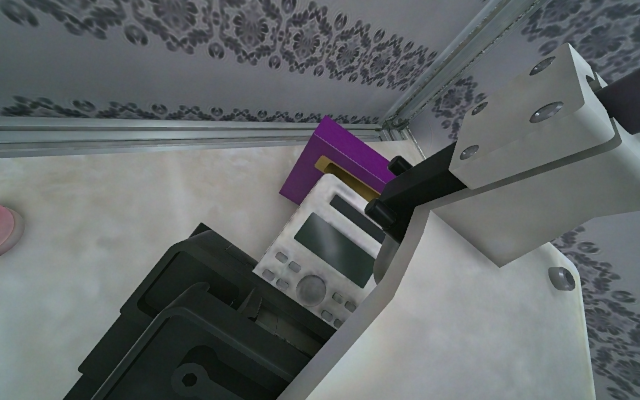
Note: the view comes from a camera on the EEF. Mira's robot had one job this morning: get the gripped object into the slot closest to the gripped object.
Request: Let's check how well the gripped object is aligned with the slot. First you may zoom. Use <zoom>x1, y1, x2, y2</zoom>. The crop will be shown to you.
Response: <zoom>220, 90, 490, 360</zoom>
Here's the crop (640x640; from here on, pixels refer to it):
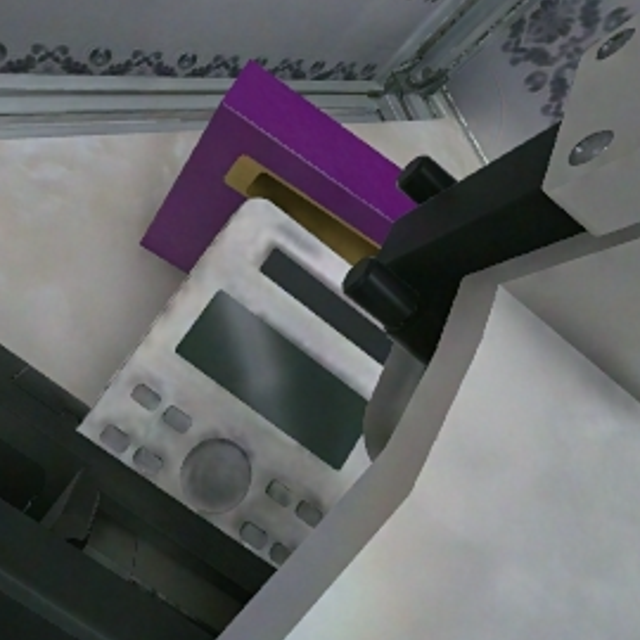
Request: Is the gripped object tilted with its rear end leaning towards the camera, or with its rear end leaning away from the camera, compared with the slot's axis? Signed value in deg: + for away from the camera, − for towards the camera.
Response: 18
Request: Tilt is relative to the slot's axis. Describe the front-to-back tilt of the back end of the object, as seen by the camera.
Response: Leaning away from the camera
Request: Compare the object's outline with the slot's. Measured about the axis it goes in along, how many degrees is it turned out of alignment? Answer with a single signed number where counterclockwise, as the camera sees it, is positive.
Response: +2 degrees
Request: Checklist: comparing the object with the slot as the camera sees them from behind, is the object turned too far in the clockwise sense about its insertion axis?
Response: No
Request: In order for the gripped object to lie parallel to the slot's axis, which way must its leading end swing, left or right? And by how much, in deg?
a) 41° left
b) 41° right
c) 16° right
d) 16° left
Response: d
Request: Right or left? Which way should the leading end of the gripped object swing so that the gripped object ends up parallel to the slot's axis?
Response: left
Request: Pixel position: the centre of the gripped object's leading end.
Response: (347, 268)
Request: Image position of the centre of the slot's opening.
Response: (353, 248)
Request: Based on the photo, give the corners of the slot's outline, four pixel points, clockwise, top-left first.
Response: (262, 169), (461, 304), (430, 316), (243, 191)
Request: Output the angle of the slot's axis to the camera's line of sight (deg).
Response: 50°
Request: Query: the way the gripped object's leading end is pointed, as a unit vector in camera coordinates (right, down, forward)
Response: [0.58, -0.79, 0.20]
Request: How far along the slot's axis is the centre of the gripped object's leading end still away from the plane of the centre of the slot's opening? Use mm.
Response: 8.4 mm
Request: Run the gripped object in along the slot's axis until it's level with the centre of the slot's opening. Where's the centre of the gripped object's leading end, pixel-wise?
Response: (353, 249)
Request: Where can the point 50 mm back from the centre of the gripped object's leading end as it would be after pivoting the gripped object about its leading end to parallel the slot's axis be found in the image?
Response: (301, 414)
